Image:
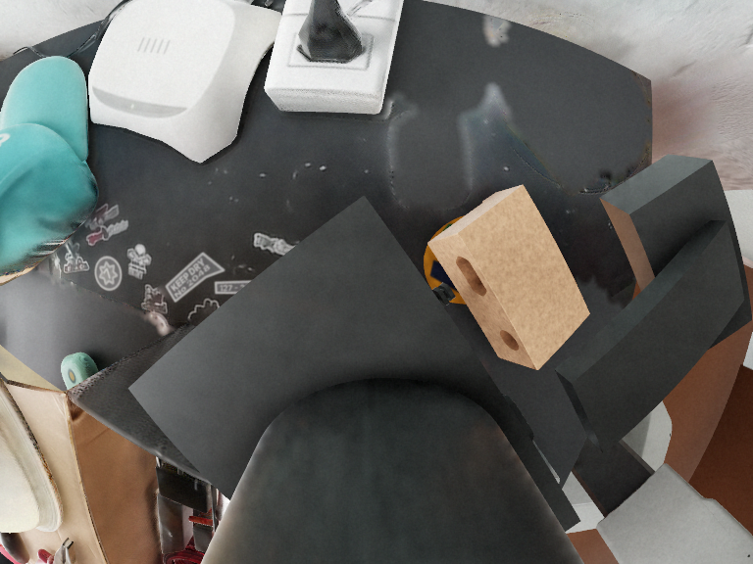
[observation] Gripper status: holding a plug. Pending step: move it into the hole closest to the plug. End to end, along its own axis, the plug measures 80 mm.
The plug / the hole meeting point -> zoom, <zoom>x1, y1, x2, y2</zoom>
<zoom>420, 230, 520, 330</zoom>
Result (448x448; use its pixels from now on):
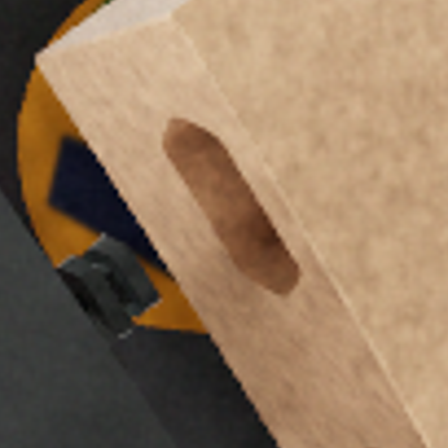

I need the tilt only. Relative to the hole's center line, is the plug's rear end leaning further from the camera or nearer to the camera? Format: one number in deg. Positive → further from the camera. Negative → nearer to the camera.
-0.2

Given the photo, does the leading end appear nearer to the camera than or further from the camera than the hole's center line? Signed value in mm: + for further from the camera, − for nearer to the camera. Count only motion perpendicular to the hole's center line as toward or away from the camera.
-2

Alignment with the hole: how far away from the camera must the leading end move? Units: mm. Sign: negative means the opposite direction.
+2

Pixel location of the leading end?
(127, 271)

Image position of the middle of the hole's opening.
(230, 208)

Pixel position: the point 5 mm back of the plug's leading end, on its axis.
(95, 297)

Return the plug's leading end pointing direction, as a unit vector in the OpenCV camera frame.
[0.79, -0.58, 0.20]

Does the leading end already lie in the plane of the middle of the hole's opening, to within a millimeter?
no

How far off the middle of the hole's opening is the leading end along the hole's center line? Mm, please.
16 mm

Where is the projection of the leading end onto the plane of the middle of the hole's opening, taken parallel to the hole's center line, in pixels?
(226, 192)

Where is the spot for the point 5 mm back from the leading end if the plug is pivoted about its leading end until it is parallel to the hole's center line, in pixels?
(95, 297)
